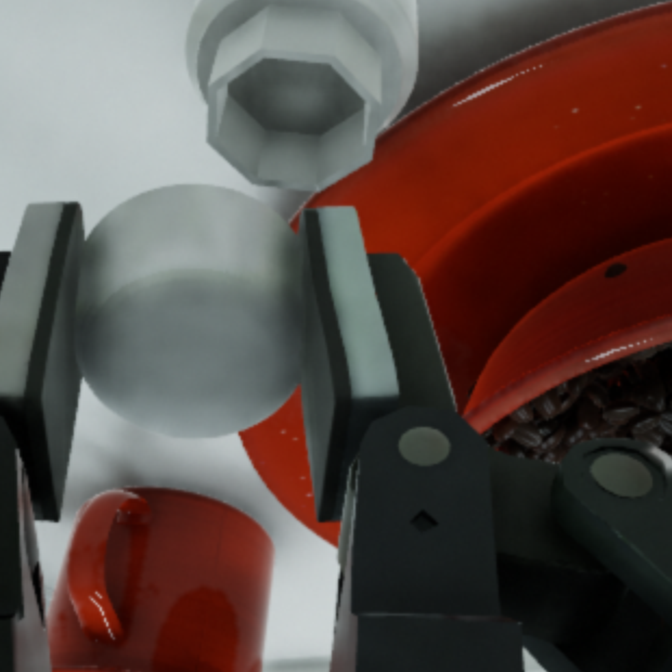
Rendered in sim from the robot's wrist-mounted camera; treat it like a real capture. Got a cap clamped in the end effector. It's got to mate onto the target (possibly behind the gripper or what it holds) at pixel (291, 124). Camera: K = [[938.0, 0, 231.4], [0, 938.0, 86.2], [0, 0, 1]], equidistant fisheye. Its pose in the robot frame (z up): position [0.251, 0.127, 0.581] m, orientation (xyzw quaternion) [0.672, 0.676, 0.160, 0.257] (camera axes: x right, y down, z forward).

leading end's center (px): [193, 288]
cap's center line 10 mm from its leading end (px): [192, 331]
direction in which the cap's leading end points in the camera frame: [-0.03, -0.36, 0.93]
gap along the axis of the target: 21.9 mm
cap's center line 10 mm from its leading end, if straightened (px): [180, 343]
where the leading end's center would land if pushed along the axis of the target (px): [216, 185]
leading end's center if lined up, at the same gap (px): [277, 227]

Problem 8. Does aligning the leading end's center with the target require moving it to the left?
no

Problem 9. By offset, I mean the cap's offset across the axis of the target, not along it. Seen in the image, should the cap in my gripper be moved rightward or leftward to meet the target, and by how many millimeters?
Rightward, 9.3 mm

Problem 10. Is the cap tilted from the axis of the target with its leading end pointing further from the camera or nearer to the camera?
further

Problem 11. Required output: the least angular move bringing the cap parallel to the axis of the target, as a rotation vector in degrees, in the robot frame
[10, 13, 0]

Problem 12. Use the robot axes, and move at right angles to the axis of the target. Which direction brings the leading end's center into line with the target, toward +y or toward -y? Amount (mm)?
11.5 mm +y

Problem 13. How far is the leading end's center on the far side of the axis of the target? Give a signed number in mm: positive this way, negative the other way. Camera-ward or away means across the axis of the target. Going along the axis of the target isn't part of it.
14.0

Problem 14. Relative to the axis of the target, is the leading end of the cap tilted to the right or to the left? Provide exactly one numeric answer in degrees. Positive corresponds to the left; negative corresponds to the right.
7

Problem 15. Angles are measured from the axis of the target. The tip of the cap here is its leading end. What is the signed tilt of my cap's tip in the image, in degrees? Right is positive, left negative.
-7°

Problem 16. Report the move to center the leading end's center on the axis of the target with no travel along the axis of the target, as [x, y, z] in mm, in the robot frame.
[-12.3, 11.5, 0.0]

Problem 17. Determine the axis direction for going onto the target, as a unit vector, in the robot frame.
[0.00, 0.00, -1.00]
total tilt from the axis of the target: 16°
